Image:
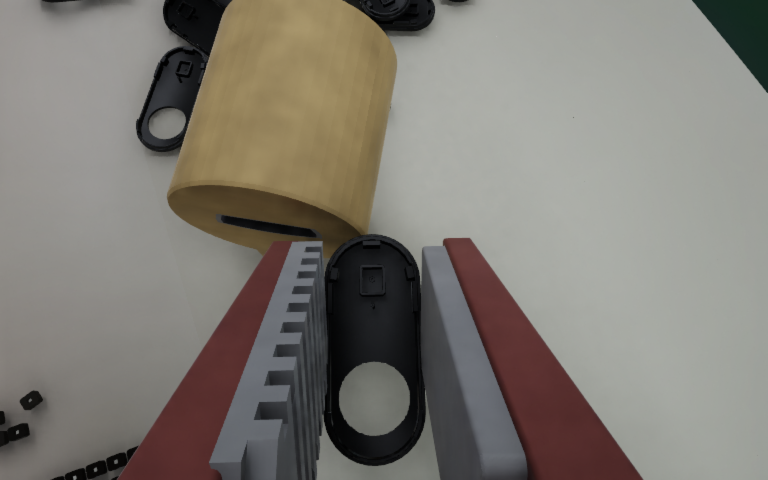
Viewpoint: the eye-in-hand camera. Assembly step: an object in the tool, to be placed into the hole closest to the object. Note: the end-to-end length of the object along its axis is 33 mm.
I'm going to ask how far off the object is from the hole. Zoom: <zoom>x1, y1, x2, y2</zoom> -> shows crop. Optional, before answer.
<zoom>190, 10, 660, 480</zoom>
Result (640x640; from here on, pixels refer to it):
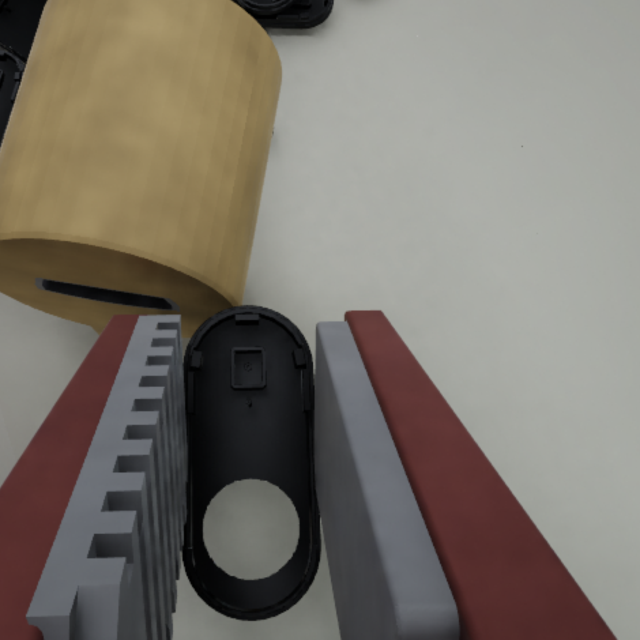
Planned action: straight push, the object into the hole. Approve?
Not yet. Tilt the object's back end 10.7 degrees left, pivoting on its leading end. Shift the object 15.9 mm left and 8.0 mm away from the camera. Then guide it straight in.
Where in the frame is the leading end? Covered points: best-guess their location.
(247,305)
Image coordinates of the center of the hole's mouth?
(106,295)
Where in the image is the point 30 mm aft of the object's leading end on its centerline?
(252,592)
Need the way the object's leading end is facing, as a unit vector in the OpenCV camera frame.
[-0.02, -0.97, 0.26]
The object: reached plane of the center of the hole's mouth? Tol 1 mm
Yes
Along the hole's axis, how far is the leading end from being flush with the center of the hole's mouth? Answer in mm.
0.2 mm
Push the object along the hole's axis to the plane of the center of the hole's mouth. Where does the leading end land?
(247,303)
